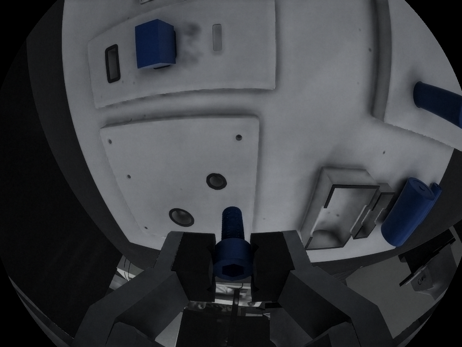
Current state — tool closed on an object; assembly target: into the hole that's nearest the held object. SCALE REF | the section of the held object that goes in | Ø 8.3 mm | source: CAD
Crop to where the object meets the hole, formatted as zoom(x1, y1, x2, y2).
zoom(150, 120, 350, 320)
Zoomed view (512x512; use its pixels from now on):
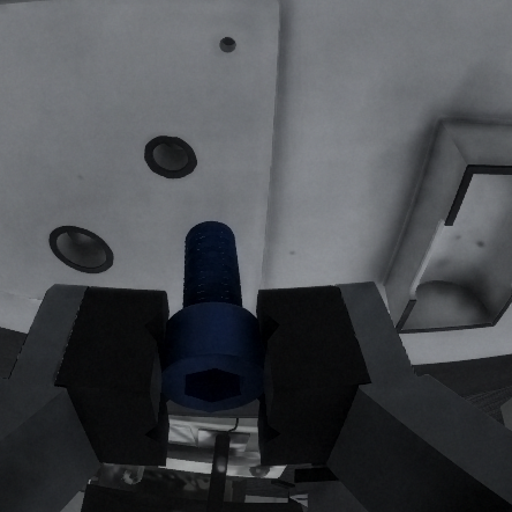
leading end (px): (210, 238)
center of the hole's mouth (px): (170, 158)
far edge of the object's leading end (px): (204, 257)
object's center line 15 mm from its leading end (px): (211, 304)
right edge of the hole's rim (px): (187, 162)
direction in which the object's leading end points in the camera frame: [-0.01, -0.40, 0.91]
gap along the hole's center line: 33.4 mm
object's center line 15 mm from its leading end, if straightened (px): (198, 313)
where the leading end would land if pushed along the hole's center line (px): (226, 131)

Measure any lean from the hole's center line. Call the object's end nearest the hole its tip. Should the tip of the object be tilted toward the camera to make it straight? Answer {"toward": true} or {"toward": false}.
{"toward": true}

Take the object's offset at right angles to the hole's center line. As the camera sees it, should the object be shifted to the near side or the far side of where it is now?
the far side

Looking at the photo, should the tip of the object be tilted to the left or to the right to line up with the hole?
To the right.

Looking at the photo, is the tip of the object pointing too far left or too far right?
It's pointing too far left.
